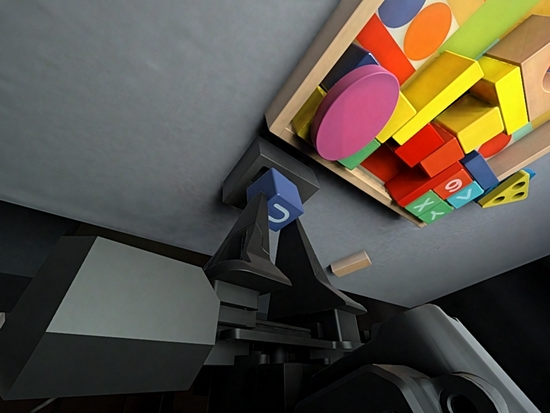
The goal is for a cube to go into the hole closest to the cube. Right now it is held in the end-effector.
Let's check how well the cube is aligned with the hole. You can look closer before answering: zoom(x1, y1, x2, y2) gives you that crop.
zoom(200, 110, 310, 220)
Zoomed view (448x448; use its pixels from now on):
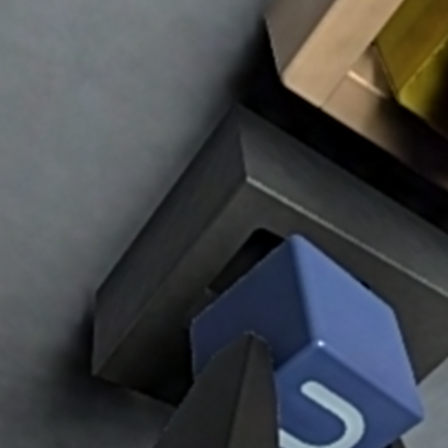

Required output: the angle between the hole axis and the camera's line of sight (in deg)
40.9°

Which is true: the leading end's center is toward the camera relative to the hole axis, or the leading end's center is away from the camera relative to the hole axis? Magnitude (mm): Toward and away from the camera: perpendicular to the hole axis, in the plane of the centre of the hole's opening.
toward, 8.1 mm

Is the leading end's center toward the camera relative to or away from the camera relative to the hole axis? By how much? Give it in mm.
toward, 8.1 mm

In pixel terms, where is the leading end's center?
[292, 316]

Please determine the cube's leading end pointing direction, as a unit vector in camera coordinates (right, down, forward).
[-0.14, -0.71, 0.69]

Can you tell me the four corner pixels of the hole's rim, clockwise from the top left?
[258, 224], [373, 288], [289, 375], [176, 324]

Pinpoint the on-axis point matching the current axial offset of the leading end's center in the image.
[282, 349]

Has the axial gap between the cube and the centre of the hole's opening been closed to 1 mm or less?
no

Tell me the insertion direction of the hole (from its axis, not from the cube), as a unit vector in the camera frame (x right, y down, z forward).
[-0.13, -0.72, 0.69]

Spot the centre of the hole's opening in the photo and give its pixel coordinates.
[275, 306]

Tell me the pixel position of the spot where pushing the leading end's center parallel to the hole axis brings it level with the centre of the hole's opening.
[284, 274]

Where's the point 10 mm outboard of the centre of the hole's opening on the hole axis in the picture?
[280, 338]

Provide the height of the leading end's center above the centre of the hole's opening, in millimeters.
13.2 mm

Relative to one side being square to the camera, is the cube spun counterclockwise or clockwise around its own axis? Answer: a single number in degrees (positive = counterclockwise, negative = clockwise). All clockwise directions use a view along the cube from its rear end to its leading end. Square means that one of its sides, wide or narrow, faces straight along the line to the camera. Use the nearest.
35.5

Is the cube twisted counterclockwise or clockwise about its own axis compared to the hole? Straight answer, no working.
clockwise

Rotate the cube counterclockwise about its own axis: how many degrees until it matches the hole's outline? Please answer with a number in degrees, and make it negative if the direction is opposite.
9.1

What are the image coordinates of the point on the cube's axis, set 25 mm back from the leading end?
[310, 410]

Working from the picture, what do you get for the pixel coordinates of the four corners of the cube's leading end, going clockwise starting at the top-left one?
[185, 323], [294, 228], [396, 309], [290, 390]

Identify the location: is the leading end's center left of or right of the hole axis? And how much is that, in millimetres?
right, 3.1 mm

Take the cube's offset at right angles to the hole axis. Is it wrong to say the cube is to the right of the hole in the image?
No
